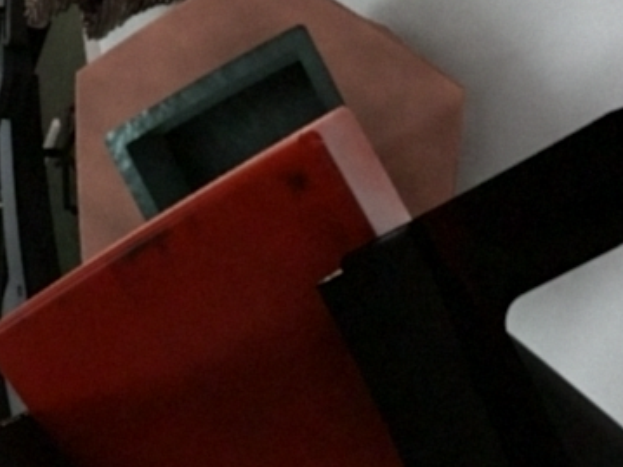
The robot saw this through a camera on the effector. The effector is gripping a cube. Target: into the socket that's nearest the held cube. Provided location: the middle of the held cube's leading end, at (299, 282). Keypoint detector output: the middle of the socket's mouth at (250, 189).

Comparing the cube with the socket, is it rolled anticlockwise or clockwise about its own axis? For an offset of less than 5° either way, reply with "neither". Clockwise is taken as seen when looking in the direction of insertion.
neither

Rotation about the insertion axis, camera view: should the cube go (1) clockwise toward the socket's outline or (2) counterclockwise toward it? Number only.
1

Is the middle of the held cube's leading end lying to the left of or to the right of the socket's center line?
Right

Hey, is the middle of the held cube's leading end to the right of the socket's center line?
Yes

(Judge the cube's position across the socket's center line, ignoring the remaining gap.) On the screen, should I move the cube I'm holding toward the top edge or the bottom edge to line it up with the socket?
top

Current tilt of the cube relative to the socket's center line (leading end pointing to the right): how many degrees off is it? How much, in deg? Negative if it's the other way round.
0
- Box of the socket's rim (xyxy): [123, 48, 388, 313]
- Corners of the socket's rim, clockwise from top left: (123, 145), (294, 48), (388, 239), (214, 313)
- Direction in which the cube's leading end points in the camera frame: [0.16, -0.26, 0.95]
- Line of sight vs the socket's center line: 18°
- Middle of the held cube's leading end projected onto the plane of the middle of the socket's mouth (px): (315, 239)
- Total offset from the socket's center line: 20.2 mm
